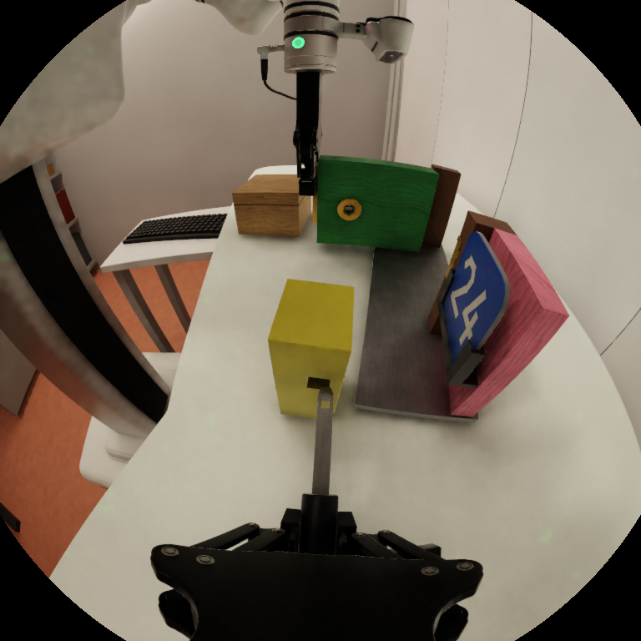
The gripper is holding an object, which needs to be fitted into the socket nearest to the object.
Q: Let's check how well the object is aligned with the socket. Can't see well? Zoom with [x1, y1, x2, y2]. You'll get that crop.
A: [270, 340, 370, 440]
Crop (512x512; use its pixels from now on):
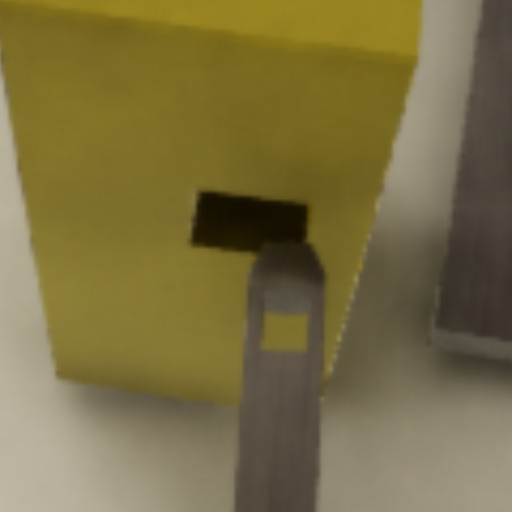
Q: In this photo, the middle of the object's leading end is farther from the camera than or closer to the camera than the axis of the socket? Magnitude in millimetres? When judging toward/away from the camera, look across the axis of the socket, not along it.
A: 6 mm closer
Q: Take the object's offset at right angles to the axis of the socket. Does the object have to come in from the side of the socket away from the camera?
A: No
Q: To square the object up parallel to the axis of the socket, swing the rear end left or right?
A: Left
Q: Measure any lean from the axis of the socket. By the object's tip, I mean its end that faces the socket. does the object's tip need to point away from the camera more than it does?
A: yes
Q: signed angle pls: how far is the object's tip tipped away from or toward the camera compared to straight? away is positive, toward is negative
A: -7°
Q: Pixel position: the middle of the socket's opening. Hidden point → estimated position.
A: (248,226)
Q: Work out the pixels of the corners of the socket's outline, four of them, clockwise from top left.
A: (191,188), (313,204), (302,260), (189,245)
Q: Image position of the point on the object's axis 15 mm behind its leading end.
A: (282,383)
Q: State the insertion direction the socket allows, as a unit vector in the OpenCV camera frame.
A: [0.12, -0.73, 0.68]
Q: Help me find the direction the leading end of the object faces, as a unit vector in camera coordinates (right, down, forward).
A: [0.05, -0.81, 0.59]
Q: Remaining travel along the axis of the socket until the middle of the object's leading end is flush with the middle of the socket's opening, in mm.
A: 6 mm
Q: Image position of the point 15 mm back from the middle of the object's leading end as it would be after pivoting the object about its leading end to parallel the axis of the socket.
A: (273,377)
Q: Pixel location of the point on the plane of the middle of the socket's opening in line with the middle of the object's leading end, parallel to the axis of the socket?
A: (294,204)
